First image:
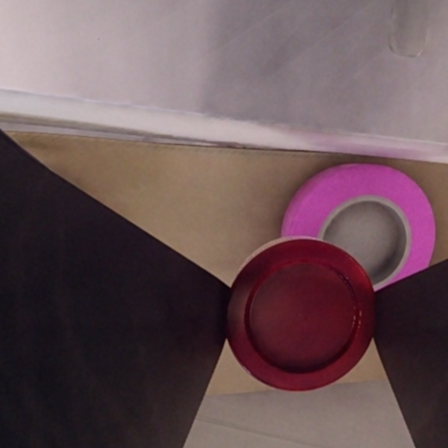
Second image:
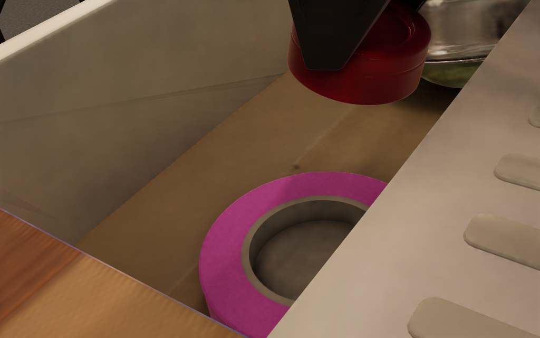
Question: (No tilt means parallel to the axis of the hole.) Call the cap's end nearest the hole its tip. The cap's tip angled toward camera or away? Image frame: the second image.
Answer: away
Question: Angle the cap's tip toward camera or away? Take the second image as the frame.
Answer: toward
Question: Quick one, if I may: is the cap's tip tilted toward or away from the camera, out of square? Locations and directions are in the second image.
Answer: Away
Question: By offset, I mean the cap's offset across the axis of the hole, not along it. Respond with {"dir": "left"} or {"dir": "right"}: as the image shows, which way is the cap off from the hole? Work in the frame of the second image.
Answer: {"dir": "right"}
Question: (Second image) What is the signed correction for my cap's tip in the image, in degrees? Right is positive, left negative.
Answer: 13°
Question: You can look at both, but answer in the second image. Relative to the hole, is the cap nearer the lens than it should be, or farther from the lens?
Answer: Farther
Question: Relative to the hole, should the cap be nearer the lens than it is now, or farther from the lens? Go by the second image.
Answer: Nearer
